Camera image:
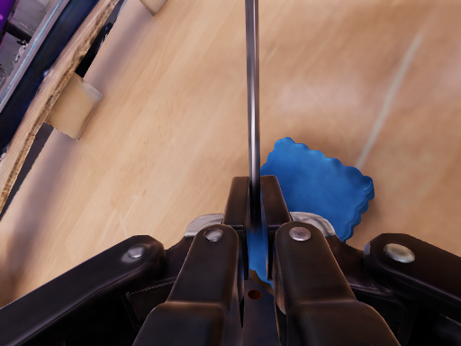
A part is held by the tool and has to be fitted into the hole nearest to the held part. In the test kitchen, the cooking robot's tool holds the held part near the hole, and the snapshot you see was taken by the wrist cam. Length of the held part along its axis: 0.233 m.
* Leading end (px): (255, 233)
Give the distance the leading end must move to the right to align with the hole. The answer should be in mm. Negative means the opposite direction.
0.2
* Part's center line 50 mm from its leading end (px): (251, 114)
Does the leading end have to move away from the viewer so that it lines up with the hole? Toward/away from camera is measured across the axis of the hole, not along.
No
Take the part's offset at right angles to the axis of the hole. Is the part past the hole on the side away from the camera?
Yes
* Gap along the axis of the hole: 28.5 mm
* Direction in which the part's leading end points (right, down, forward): [0.06, 0.96, 0.26]
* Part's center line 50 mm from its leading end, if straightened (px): (258, 114)
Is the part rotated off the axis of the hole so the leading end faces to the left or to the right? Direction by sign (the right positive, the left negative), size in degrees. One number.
3
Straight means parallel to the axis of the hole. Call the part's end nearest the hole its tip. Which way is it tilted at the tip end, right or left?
right
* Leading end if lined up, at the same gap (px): (255, 235)
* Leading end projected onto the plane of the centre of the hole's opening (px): (254, 291)
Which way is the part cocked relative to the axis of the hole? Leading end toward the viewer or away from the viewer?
Away
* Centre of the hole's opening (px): (254, 294)
